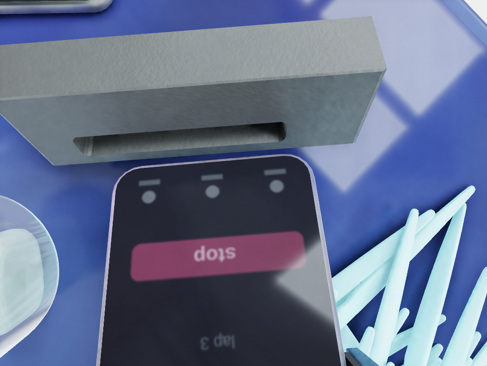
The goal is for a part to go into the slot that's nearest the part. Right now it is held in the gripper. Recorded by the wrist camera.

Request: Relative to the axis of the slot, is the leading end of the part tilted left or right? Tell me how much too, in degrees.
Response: 0°

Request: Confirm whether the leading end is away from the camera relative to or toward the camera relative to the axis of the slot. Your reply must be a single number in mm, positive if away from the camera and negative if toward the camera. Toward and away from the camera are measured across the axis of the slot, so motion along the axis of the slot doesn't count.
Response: 6

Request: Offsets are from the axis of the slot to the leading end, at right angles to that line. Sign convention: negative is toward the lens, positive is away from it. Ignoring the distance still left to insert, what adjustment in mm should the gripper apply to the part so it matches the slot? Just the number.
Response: -6
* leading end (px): [213, 163]
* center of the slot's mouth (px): [181, 139]
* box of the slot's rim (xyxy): [69, 121, 287, 156]
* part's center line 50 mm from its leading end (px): [217, 290]
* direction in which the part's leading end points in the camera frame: [-0.07, -0.89, 0.44]
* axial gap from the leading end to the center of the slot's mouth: 7 mm
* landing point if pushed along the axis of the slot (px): [212, 147]
